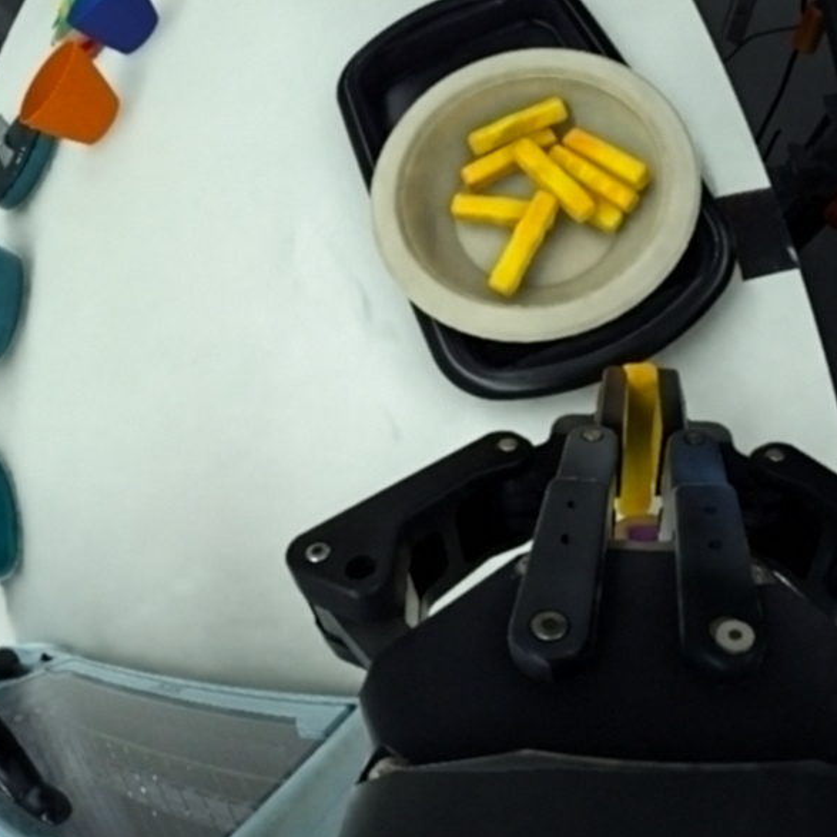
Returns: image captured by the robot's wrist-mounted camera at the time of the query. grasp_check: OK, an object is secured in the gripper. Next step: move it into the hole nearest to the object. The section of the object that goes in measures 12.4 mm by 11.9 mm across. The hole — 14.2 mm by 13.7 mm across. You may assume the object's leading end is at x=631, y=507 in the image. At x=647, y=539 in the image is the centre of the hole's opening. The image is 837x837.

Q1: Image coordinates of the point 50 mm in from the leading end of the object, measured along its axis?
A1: x=640, y=379
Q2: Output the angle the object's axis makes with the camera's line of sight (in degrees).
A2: 49.0°
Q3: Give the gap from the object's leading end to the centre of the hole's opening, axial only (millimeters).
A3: 19.2 mm
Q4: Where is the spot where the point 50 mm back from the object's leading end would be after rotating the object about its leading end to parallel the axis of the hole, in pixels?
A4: x=643, y=380
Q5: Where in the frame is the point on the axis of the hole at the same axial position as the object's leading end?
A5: x=652, y=501
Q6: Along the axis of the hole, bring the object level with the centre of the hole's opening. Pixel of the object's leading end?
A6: x=627, y=546
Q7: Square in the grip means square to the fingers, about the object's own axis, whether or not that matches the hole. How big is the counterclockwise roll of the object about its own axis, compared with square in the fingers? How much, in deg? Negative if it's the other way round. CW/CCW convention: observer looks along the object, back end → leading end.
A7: 14.3
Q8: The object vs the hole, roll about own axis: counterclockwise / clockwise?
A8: Counterclockwise
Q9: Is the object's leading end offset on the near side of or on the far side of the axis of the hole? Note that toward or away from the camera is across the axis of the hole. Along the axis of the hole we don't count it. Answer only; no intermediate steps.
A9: Near side
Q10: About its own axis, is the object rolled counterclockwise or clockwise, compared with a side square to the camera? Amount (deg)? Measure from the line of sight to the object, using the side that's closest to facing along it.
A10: Counterclockwise, 15.6°
